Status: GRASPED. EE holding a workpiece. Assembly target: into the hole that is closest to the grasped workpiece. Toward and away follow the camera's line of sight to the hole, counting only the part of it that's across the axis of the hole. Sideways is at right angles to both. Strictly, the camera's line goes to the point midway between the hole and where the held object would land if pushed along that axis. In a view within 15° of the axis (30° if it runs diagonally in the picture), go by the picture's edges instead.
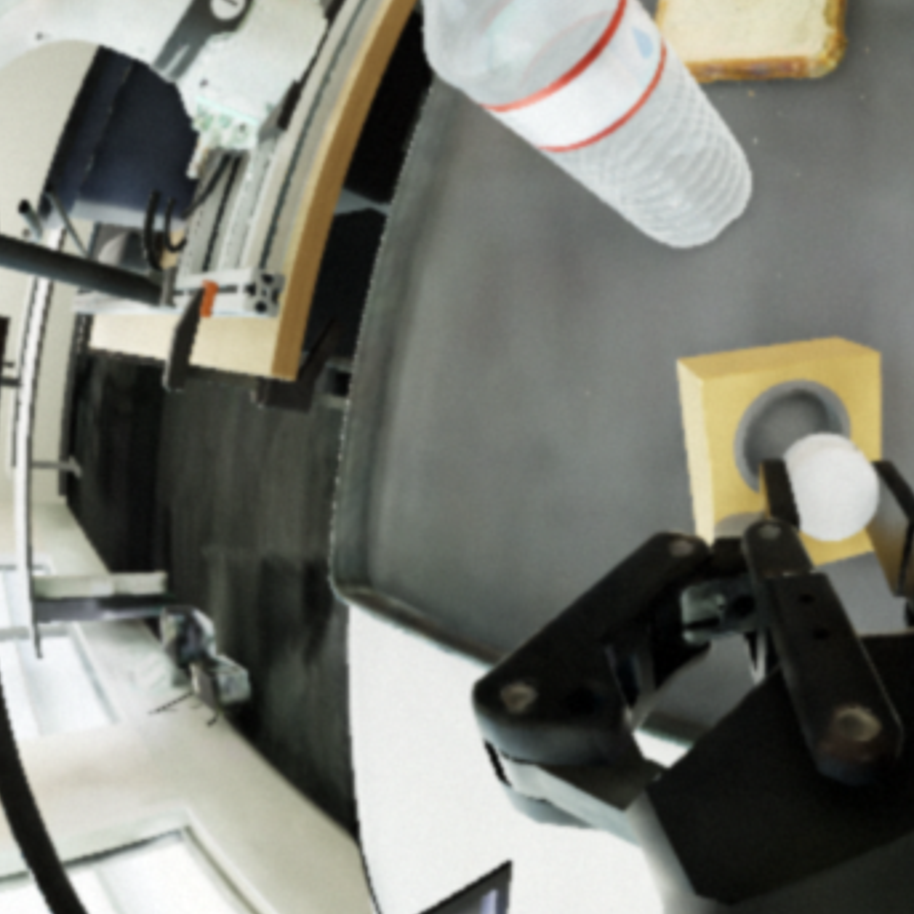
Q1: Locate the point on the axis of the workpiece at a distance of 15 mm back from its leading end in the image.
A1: (833, 495)

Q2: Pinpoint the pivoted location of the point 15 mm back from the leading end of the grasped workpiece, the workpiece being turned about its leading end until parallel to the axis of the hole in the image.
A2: (846, 500)

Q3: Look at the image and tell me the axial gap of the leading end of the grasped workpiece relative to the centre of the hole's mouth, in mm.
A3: 14.4 mm

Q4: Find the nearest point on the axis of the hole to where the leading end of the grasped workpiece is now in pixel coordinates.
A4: (814, 457)

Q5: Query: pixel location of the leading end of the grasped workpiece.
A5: (822, 480)

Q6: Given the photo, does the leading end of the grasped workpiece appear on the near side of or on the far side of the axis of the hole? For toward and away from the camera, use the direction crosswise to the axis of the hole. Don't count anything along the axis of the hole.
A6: far side

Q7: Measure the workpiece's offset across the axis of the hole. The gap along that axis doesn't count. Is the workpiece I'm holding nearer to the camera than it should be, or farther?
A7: It's farther than it should be.

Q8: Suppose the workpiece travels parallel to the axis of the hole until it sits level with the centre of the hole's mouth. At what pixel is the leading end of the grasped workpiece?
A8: (802, 462)

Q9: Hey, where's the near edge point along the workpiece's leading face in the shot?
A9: (787, 449)

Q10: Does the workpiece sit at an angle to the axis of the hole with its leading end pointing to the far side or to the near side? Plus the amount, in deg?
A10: far side, 16 degrees
